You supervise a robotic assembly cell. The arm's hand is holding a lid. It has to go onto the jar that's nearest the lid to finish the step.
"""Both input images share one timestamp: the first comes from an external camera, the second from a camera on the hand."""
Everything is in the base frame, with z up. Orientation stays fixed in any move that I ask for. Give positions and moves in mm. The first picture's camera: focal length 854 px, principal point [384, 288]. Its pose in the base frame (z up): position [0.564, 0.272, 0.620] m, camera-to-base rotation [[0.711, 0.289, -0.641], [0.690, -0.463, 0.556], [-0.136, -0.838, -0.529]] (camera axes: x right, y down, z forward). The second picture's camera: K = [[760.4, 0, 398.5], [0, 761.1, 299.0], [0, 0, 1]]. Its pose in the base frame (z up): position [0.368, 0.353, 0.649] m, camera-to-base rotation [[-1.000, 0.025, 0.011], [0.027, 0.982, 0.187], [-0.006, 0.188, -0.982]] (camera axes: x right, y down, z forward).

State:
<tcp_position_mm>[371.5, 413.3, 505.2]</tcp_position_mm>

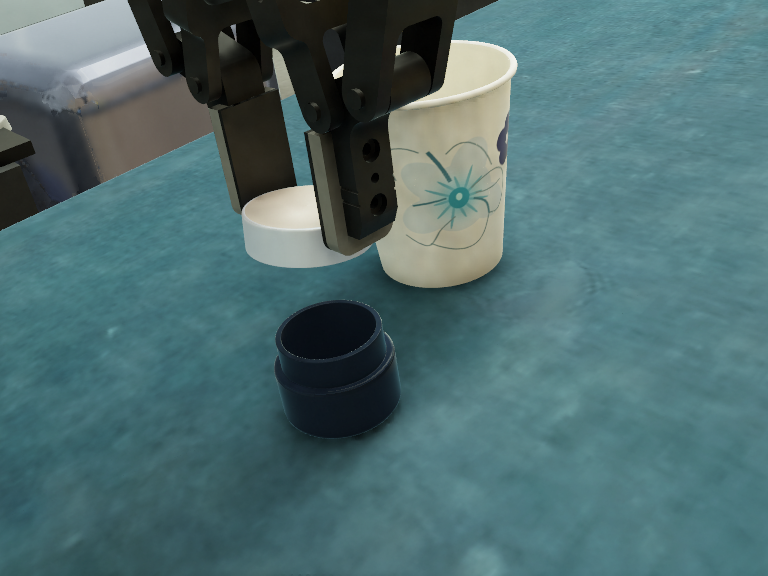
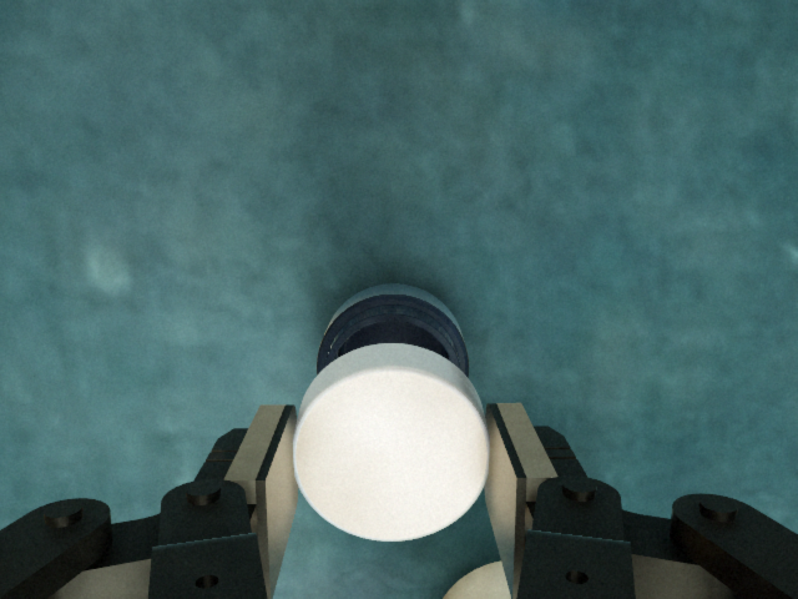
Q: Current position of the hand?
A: [371.5, 413.3, 505.2]
